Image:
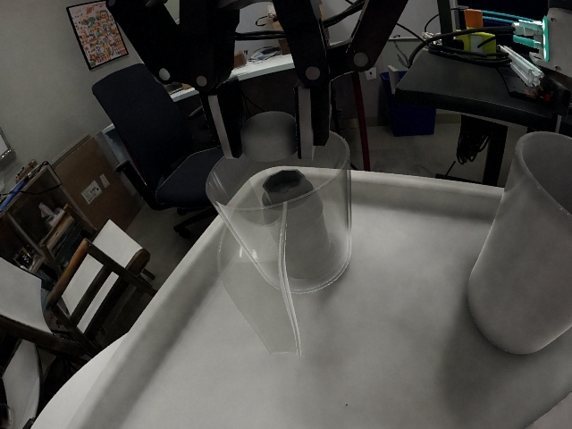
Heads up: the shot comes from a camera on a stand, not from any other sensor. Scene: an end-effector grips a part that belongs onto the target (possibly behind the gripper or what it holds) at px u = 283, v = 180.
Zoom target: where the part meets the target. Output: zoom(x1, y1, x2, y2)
zoom(210, 100, 340, 230)
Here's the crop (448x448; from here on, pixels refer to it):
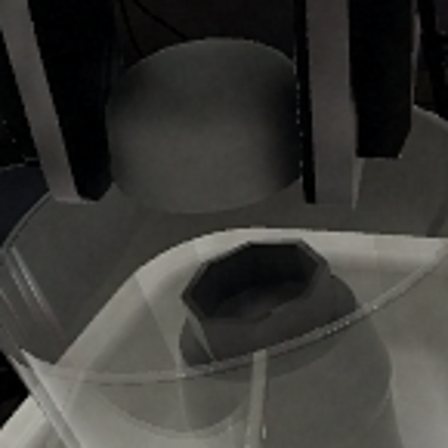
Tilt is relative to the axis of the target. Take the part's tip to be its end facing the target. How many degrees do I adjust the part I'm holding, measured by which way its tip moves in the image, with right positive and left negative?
7°
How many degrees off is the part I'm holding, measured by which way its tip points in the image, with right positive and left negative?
-7°
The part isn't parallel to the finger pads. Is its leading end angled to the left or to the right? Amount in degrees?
0°
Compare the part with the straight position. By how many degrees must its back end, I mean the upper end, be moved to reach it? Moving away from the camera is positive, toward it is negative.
+11°
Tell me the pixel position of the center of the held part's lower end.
(213, 147)
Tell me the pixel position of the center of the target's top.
(252, 279)
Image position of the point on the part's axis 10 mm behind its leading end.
(203, 90)
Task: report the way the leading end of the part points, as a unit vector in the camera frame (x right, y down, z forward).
[0.10, 0.64, 0.77]
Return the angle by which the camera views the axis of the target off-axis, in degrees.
58
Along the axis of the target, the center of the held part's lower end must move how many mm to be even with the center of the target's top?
25.4 mm
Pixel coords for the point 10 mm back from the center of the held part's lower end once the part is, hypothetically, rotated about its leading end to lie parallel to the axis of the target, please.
(193, 87)
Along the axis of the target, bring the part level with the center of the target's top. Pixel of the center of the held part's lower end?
(256, 284)
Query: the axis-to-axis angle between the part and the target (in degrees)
13
